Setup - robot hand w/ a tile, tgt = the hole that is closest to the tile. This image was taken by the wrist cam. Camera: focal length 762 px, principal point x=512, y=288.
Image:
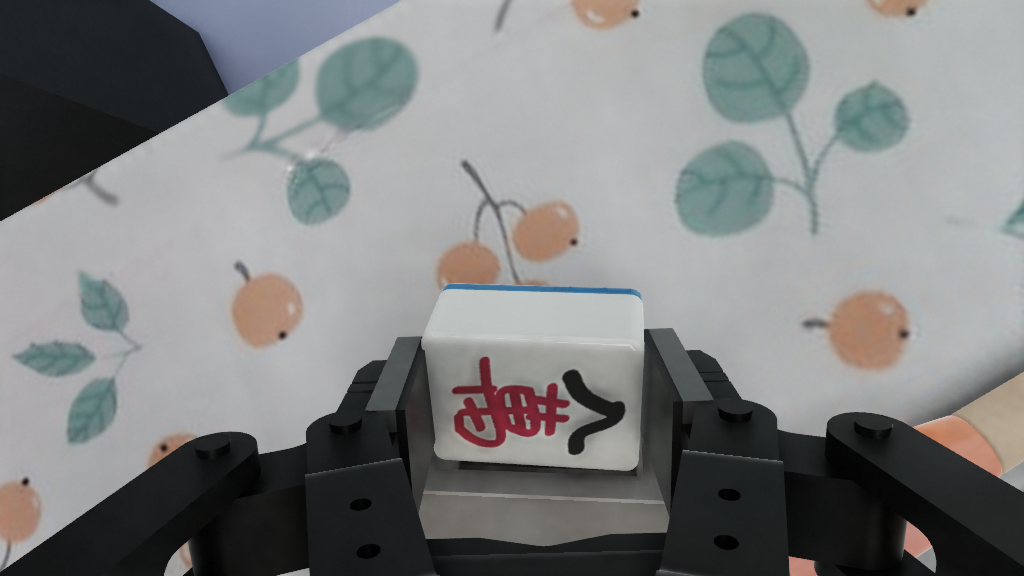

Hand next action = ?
Move the tile 1.5 mm further from the camera. Then push it straight in.
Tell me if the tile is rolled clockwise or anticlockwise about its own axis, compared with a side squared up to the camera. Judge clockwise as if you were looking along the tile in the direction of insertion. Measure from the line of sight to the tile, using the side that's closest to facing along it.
clockwise
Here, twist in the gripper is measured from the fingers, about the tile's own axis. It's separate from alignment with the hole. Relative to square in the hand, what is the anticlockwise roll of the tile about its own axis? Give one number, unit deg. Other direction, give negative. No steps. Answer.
-7
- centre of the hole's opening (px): x=541, y=437
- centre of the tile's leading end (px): x=539, y=434
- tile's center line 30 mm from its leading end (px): x=535, y=319
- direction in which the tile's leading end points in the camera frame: [0.04, 0.87, 0.49]
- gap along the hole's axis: 2.0 mm
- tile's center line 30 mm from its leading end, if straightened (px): x=534, y=318
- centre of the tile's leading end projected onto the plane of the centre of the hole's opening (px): x=539, y=441
